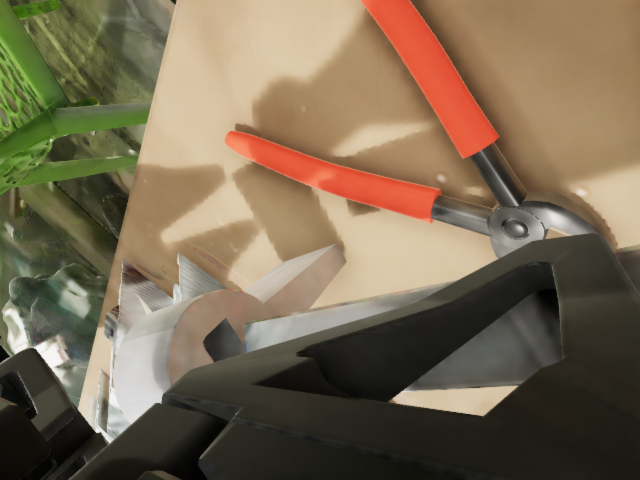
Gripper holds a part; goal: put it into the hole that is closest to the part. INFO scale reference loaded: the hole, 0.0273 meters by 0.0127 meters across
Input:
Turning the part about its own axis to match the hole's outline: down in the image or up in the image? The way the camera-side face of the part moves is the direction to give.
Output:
down

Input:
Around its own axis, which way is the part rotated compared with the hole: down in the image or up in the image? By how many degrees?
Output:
up, 26.9°

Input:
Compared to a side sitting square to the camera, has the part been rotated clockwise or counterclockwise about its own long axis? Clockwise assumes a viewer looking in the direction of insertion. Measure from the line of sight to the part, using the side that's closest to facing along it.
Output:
counterclockwise

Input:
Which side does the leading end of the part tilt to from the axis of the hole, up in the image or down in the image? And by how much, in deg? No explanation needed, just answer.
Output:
up, 1.2°

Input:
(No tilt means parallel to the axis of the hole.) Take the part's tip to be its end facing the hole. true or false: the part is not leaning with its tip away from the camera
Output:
true

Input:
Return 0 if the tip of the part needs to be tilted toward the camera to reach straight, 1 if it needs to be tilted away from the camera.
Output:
1

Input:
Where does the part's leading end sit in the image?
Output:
[259, 358]

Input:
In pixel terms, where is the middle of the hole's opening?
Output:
[235, 362]

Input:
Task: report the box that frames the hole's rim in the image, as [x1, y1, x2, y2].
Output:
[199, 317, 268, 407]

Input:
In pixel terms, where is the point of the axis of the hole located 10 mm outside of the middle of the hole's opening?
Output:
[253, 359]

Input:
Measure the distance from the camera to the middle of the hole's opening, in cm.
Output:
17.0 cm

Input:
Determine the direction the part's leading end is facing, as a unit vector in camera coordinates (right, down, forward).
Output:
[-0.78, 0.23, 0.58]

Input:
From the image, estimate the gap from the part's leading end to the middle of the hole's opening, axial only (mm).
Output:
12.2 mm

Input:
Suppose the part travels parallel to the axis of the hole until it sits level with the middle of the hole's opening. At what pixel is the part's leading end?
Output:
[236, 362]
